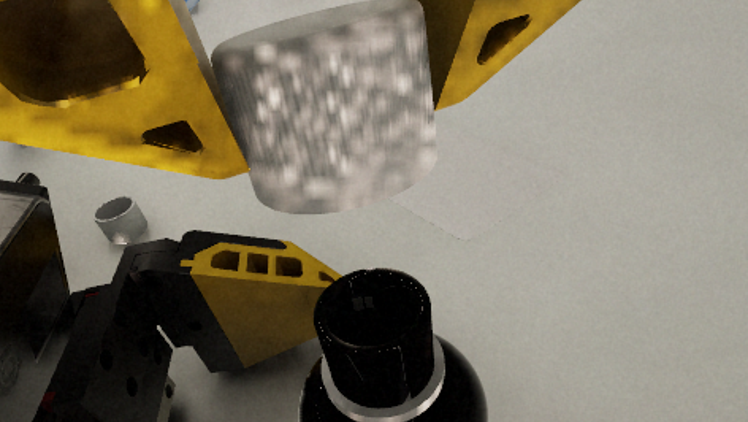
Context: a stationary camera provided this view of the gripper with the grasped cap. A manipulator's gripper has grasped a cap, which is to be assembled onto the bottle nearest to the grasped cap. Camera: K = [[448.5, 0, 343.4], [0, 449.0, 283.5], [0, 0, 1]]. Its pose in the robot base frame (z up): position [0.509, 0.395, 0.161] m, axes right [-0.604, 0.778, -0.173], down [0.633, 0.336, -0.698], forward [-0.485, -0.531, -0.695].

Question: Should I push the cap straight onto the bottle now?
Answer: Not yet. Tilt the cap's rear end 8° closer to the camera, pivoting on its bottom. Shift the cap 0.5 mm closer to the camera. Then guide it straight on.
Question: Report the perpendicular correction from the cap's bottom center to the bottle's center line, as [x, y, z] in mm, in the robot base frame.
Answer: [0.5, 0.2, 0.0]
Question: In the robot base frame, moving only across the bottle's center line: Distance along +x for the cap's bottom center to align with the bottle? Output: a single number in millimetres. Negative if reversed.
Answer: 0.5
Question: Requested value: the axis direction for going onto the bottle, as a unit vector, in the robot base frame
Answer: [0.00, 0.00, -1.00]
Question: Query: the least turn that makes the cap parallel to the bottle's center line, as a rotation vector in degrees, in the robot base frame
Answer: [-7, 5, 0]
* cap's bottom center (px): (344, 169)
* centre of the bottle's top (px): (370, 308)
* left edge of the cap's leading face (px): (255, 189)
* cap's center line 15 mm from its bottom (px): (321, 60)
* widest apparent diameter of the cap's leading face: 186 px
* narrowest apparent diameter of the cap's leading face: 71 px
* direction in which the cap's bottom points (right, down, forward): [0.20, 0.79, 0.58]
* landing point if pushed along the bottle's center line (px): (371, 306)
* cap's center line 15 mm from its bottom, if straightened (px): (323, 64)
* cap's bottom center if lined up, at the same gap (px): (343, 171)
